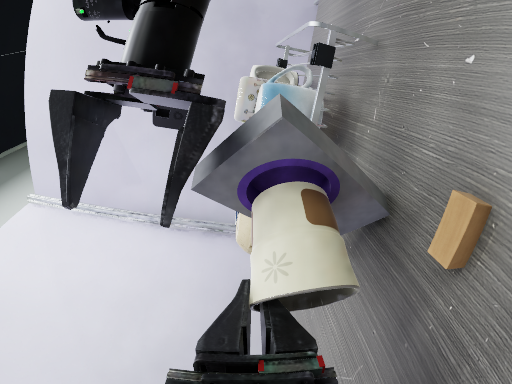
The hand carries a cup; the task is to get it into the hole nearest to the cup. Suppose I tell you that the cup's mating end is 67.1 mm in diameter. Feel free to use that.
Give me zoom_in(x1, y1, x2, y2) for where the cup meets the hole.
zoom_in(160, 120, 400, 360)
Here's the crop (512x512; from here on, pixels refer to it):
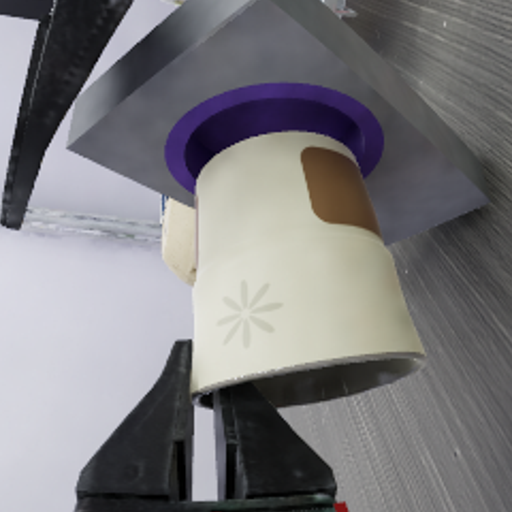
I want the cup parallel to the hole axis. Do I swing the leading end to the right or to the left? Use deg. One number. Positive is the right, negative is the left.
4.1
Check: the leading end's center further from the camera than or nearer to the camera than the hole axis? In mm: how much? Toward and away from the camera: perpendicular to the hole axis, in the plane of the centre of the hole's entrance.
Further, 6.3 mm
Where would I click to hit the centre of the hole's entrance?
(275, 157)
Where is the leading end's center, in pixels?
(277, 178)
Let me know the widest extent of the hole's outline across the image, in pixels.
181 px
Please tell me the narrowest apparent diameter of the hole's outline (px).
104 px
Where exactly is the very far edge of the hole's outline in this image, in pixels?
(278, 202)
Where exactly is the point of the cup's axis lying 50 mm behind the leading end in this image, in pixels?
(295, 296)
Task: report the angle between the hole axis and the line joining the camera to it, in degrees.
55.3°
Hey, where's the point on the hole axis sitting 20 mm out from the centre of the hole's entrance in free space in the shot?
(278, 201)
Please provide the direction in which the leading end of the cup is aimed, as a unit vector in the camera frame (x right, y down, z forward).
[-0.06, -0.80, 0.60]
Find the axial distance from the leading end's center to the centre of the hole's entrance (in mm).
5.9 mm
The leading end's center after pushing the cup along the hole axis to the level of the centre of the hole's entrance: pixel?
(276, 166)
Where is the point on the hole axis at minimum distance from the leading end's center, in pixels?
(276, 170)
